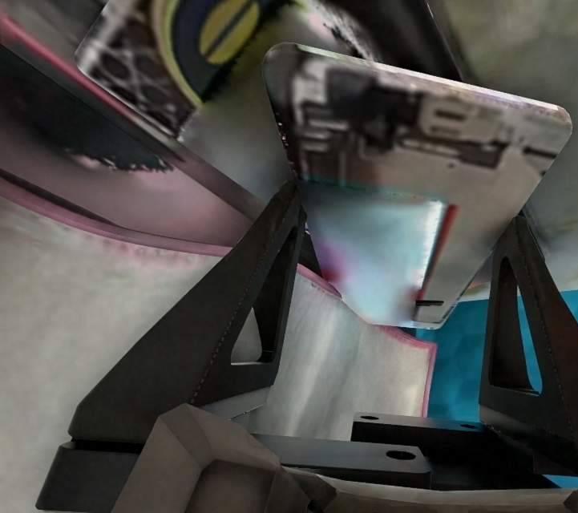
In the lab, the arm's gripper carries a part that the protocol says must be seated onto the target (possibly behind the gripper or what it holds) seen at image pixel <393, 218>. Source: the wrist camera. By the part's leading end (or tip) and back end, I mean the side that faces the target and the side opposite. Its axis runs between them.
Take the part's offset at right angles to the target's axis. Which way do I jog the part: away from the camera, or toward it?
toward
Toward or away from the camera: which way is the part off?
Away from the camera
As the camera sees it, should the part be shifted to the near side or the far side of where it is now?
the near side
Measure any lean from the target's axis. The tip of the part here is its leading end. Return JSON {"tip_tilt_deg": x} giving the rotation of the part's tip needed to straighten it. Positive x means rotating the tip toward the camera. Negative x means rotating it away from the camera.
{"tip_tilt_deg": 4}
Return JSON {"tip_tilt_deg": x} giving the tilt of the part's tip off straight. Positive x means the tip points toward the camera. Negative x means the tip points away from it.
{"tip_tilt_deg": -4}
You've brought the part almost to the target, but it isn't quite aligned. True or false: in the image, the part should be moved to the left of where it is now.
True
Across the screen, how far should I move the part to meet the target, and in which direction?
2 mm to the left
